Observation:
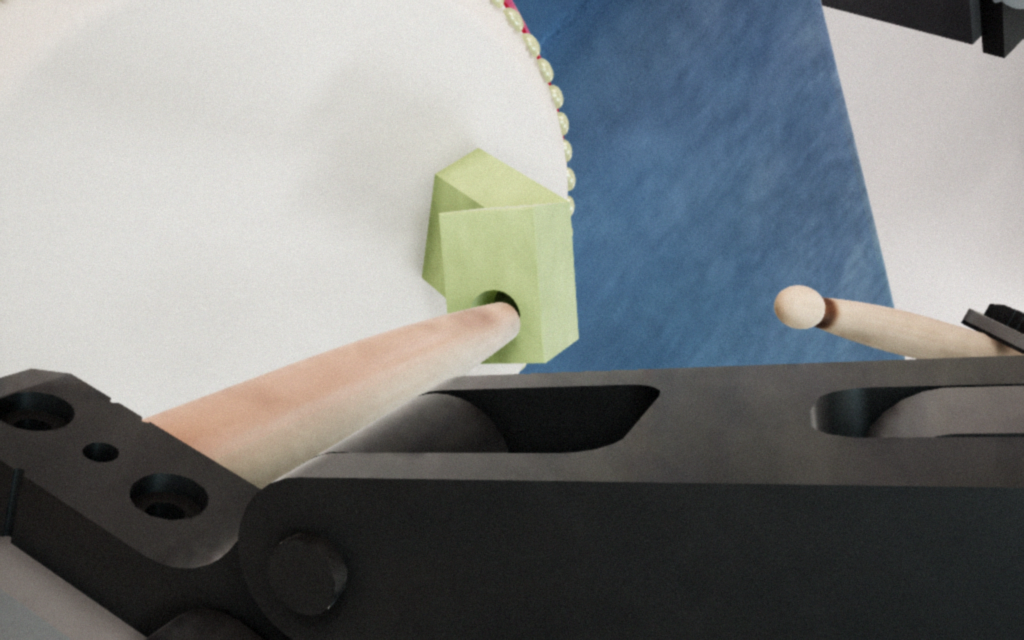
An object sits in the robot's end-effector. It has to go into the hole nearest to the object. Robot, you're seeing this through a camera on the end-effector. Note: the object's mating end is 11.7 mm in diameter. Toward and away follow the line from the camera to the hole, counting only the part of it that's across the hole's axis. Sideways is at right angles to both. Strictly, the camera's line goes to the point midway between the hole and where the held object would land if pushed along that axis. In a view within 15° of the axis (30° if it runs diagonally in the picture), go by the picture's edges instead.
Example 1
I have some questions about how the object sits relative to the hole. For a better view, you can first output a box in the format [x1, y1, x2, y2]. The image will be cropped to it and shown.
[410, 220, 570, 380]
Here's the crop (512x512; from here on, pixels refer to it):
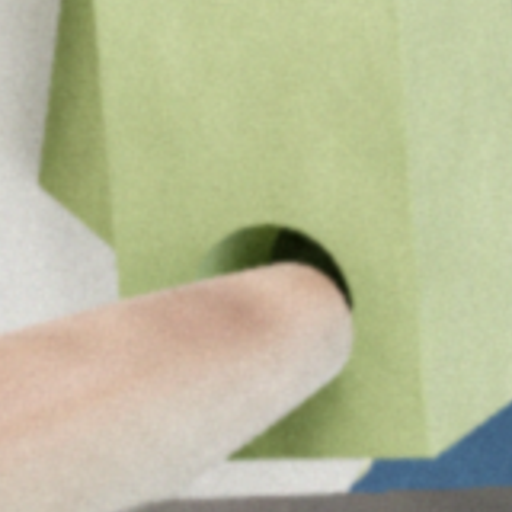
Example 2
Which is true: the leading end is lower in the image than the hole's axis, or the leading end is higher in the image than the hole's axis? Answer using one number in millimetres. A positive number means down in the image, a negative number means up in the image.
1.9
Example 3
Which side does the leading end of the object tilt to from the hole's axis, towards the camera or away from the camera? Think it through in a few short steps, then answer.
If it were straight, the object would be seen about 21° from end-on
It's seen about 27° from end-on
Its rear end leans 27 - 21 = 6° away from the camera, so its leading end points towards the camera
Answer: Towards
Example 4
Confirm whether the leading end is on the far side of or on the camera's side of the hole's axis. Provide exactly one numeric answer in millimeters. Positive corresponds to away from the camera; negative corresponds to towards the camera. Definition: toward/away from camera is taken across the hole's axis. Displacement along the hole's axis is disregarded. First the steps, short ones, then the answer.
Leading end at [302, 323], hole at [270, 309]
Gap along the axis ≈ 2.4 mm
Pushed straight in, it lands at [312, 317]
Its miss has a component of 34.6 px towards the camera
Scale that way ≈ 12.87 px/mm
Offset = 34.6 / 12.87 = 2.7 mm
Answer: -2.7
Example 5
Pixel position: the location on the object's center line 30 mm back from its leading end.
[101, 414]
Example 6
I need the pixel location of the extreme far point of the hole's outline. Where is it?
[198, 344]
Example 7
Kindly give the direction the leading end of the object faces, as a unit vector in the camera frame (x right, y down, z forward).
[0.41, -0.19, 0.89]
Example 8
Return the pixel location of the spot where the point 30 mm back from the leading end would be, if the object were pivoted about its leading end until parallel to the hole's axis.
[148, 399]
